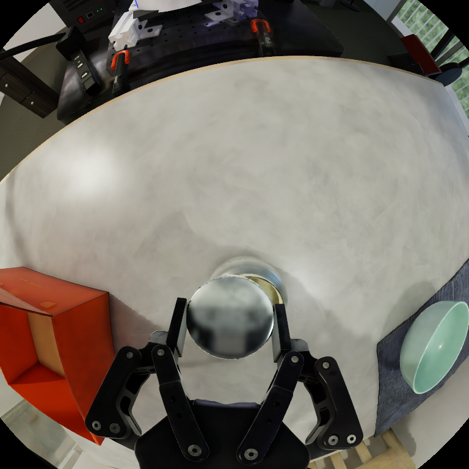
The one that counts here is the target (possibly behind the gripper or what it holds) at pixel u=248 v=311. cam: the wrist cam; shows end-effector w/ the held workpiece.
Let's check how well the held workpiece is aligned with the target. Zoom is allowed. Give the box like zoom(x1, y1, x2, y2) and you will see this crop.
zoom(150, 270, 320, 440)
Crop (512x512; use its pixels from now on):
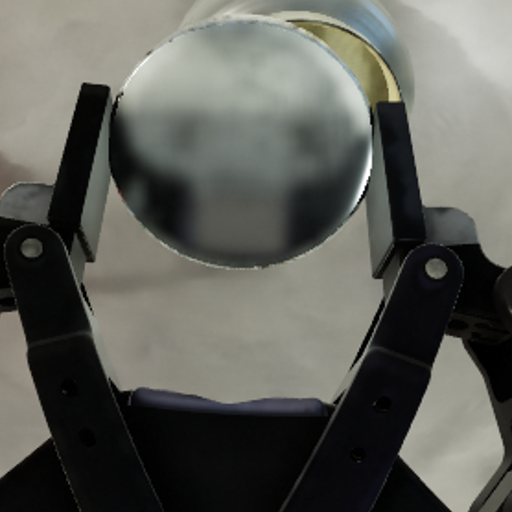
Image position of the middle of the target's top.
[297, 124]
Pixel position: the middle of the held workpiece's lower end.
[242, 138]
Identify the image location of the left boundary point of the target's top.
[186, 134]
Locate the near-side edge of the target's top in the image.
[286, 18]
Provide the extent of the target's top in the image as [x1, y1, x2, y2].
[187, 19, 402, 217]
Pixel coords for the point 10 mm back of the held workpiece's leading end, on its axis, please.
[241, 149]
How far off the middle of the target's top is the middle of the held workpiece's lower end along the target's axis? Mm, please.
11.2 mm
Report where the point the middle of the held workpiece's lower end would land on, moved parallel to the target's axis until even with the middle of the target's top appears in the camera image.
[242, 122]
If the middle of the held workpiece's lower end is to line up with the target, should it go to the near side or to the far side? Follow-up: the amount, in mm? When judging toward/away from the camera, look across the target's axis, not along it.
2.1 mm to the far side
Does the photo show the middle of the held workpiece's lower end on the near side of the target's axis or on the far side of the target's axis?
near side
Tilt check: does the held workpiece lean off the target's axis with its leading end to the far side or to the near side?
far side
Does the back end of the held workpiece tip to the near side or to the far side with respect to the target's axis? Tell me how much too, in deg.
6.8° to the near side
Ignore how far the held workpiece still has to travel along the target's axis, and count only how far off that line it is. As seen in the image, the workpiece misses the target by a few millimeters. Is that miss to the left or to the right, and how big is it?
To the left, 14.4 mm
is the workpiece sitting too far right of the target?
no
